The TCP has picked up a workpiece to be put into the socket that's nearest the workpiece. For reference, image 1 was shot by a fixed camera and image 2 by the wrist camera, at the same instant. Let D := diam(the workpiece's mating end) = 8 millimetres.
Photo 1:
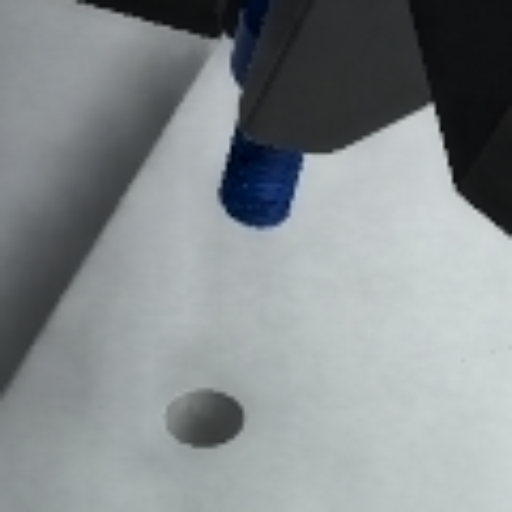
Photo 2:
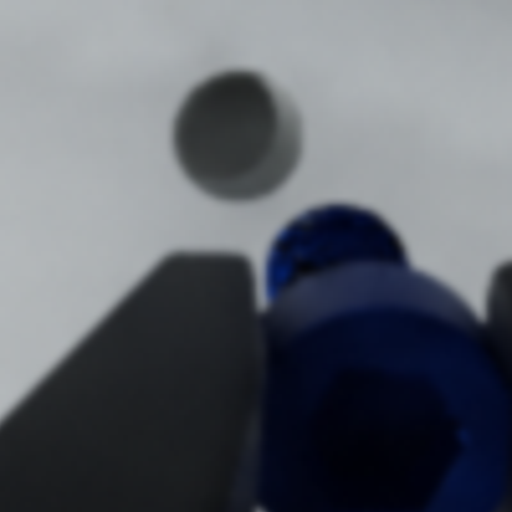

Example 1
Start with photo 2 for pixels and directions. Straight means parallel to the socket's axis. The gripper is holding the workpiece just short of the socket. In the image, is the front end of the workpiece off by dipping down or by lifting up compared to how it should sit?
up
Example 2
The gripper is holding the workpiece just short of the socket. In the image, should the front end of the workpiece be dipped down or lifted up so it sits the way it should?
down
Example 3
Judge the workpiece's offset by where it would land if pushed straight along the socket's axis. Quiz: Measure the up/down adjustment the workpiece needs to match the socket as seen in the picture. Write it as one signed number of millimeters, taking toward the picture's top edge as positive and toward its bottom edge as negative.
+5.3 mm
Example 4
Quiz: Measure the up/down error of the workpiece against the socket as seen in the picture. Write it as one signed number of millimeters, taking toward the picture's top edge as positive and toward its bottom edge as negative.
-5.3 mm
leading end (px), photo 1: (253, 202)
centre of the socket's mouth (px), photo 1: (203, 417)
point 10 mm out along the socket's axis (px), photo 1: (205, 356)
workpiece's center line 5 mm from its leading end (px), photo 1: (262, 171)
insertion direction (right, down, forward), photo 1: [-0.12, 0.72, 0.69]
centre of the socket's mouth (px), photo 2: (240, 135)
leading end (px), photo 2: (335, 270)
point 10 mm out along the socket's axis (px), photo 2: (258, 146)
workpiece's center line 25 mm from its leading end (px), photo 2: (374, 418)
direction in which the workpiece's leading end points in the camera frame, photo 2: [0.01, -0.22, 0.98]
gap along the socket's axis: 31.6 mm
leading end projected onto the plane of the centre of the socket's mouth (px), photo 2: (263, 210)
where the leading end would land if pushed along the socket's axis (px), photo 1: (246, 401)
